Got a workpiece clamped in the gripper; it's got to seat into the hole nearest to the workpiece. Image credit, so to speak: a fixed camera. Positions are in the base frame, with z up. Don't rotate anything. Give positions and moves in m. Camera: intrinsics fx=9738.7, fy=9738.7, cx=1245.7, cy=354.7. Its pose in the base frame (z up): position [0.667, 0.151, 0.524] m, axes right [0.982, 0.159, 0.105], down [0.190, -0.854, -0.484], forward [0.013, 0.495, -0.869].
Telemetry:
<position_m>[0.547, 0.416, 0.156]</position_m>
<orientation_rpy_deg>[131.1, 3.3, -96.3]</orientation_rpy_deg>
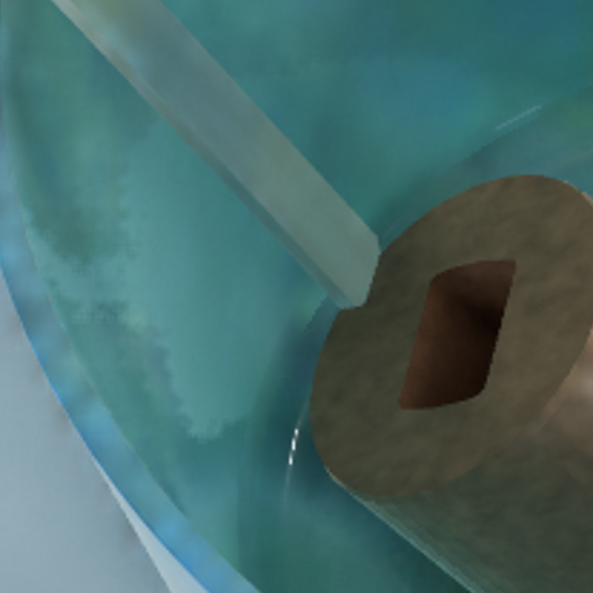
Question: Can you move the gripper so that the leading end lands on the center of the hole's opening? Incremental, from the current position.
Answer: [0.005, -0.001, -0.003]
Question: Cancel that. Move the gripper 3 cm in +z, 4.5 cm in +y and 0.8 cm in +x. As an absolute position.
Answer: [0.555, 0.461, 0.186]
